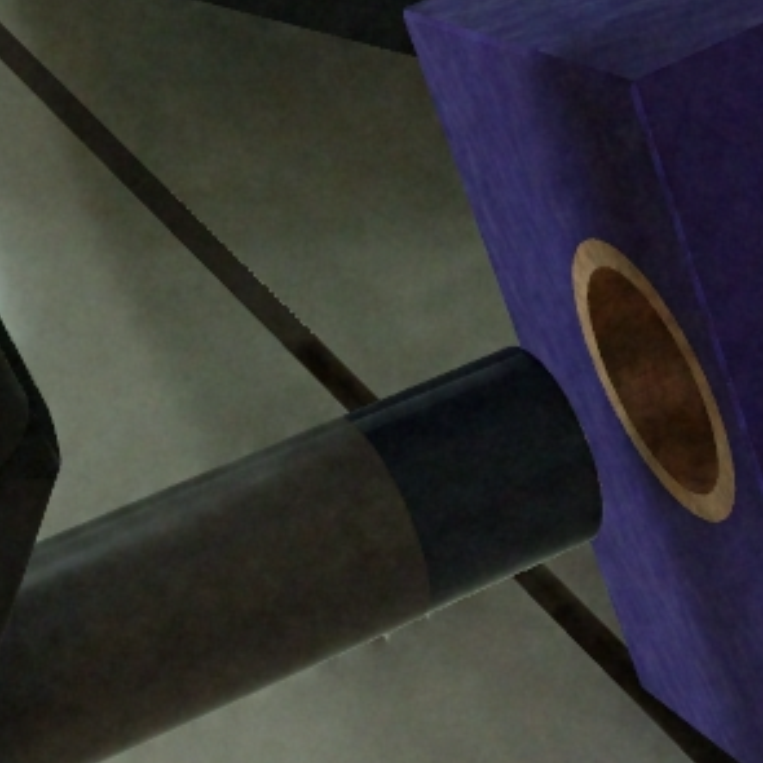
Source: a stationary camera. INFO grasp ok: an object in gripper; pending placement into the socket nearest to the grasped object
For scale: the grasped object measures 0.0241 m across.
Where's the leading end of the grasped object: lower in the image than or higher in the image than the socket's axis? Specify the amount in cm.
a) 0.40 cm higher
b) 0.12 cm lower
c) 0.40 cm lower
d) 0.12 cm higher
b
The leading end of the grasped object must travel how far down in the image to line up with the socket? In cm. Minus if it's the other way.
-0.12
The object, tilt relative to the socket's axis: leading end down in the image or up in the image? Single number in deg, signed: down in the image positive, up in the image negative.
2.6
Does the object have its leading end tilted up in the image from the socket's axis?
No
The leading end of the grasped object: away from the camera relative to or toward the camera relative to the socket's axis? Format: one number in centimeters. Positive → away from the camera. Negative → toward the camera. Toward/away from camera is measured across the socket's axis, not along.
0.42
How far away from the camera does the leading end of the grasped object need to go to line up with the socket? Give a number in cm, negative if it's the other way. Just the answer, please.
-0.42
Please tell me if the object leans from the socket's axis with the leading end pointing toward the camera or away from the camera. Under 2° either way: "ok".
Away
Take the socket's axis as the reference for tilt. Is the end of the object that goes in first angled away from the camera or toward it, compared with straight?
away
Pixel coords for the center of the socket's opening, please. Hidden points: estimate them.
(651, 381)
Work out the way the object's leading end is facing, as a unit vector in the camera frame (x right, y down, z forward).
[0.86, -0.37, 0.37]
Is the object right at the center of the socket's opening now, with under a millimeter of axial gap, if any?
No
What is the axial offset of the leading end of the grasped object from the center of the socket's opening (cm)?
1.26 cm
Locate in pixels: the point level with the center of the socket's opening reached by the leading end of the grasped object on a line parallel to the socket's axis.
(645, 395)
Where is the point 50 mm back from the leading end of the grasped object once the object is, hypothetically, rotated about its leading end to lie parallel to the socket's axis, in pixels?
(151, 639)
